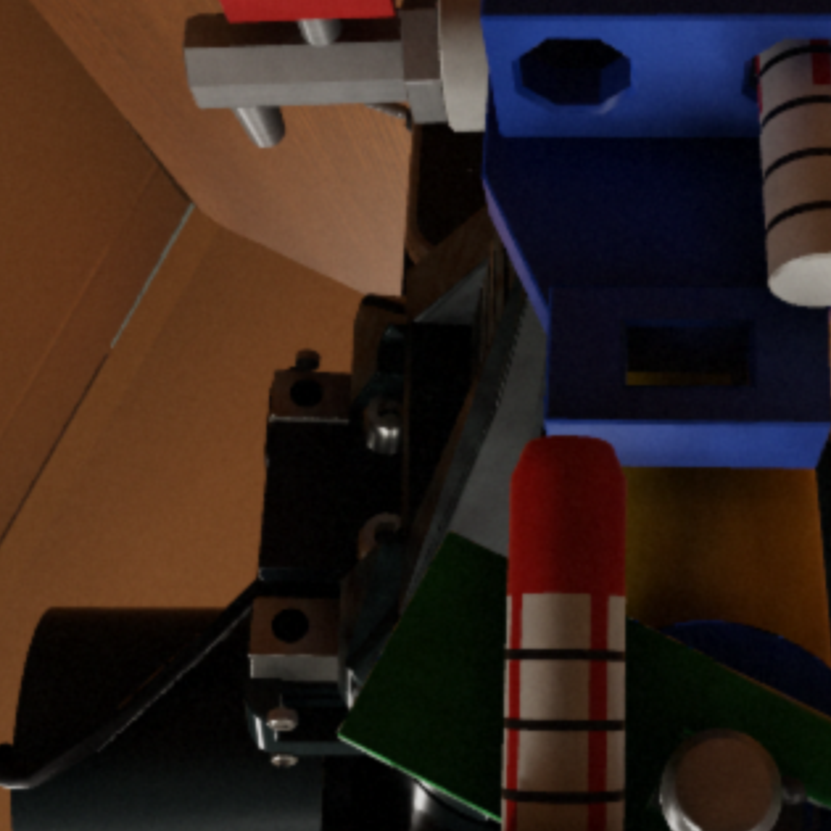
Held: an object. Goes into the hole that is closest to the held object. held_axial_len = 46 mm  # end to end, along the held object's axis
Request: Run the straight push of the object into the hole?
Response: Not yet. Tilt the object's tail end 10 deg toward the viewer, pivoting on its leading end. Then slide it straight in.

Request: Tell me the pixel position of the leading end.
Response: [569, 442]

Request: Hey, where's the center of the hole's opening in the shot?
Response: [575, 76]

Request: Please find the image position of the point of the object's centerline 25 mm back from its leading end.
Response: [563, 773]

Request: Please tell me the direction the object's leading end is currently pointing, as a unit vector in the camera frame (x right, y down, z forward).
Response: [0.01, -0.98, 0.19]

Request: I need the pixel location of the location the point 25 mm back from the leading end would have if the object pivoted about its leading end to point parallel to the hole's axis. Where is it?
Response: [563, 771]

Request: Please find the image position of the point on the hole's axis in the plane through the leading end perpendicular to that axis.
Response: [568, 441]

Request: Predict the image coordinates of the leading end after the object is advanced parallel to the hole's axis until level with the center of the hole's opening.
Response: [575, 77]
